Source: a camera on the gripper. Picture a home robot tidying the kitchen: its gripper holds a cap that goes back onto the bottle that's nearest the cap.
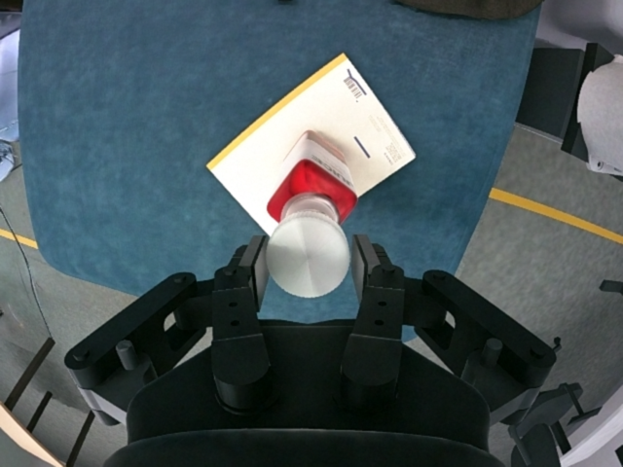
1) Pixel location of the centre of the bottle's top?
(309, 234)
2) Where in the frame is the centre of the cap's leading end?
(308, 249)
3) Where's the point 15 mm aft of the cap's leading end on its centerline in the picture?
(308, 257)
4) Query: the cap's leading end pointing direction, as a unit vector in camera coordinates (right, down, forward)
[0.01, -0.22, 0.98]
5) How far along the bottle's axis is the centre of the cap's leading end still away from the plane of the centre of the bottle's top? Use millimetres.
32.1 mm
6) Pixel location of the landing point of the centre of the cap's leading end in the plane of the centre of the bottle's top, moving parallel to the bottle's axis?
(309, 221)
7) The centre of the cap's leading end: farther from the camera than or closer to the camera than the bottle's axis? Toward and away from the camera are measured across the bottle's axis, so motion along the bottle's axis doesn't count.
closer
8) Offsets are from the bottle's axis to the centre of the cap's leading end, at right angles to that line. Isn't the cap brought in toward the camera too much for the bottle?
Yes
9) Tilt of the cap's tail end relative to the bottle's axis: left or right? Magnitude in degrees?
left, 1°
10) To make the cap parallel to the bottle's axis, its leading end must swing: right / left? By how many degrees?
left, 1°
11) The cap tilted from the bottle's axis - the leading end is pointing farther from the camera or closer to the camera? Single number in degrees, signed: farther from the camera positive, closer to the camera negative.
16
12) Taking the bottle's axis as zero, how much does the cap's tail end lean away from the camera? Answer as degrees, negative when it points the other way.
-16
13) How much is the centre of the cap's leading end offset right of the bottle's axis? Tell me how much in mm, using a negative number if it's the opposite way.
-0.4
